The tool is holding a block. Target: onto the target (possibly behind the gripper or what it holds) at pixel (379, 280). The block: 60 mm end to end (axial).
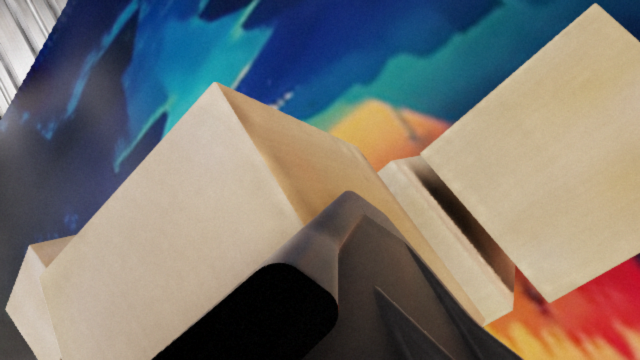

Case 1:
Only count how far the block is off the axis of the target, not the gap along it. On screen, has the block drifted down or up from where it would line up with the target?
Up
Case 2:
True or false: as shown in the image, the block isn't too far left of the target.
False
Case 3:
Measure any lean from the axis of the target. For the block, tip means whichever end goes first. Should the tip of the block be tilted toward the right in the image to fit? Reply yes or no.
no
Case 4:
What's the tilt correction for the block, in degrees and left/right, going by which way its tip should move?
2° left
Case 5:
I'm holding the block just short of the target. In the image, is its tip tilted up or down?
Down
